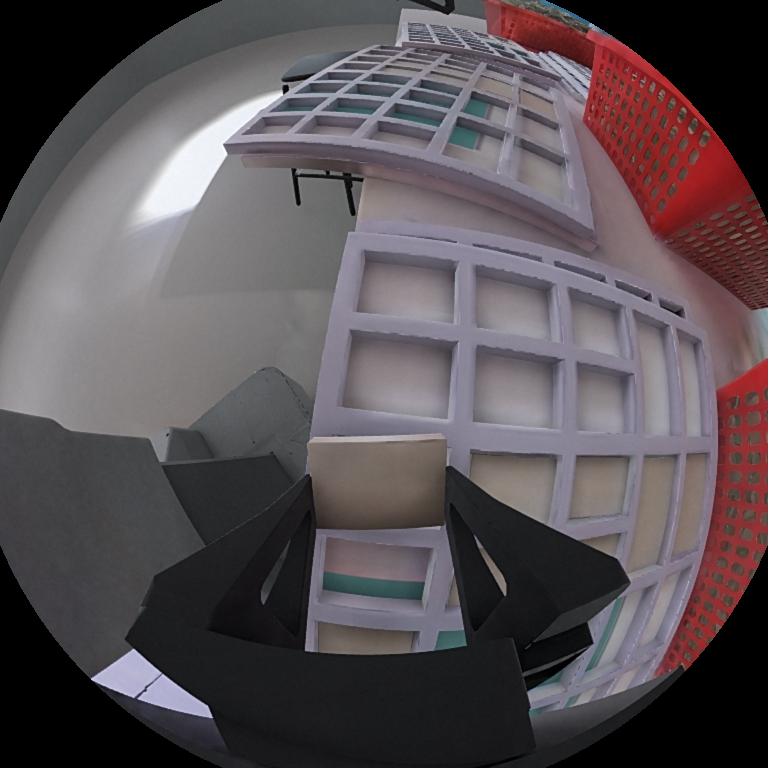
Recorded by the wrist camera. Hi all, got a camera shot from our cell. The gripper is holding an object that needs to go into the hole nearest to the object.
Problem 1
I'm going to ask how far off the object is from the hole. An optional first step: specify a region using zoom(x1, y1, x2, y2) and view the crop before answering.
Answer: zoom(300, 370, 550, 620)
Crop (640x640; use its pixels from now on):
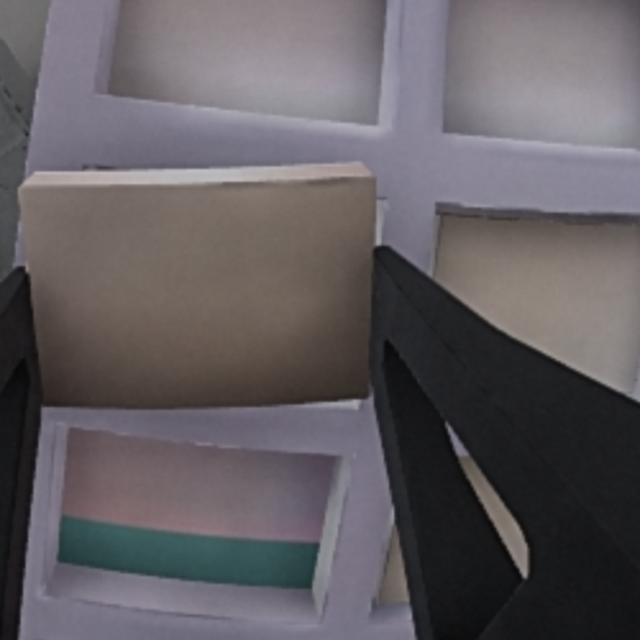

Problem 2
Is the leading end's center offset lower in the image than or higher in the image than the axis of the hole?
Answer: higher

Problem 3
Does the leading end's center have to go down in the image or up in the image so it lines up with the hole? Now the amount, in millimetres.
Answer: down, 4.9 mm

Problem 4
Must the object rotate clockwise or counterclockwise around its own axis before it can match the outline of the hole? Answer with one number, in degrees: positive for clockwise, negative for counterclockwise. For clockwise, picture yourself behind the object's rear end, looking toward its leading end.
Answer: 9

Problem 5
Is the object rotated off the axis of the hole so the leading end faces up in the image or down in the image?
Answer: up

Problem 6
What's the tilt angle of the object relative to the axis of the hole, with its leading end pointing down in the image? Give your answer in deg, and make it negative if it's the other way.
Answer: -13
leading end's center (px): (201, 280)
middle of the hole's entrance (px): (223, 294)
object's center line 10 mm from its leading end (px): (200, 304)
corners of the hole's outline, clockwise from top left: (84, 164), (387, 199), (360, 410), (60, 378)

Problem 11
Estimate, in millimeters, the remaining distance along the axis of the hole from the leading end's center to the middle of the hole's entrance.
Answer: Hard to tell from nearly end-on: about 12 to 26 mm. A side view would help.
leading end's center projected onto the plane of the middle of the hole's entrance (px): (202, 268)
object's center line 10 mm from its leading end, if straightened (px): (200, 289)
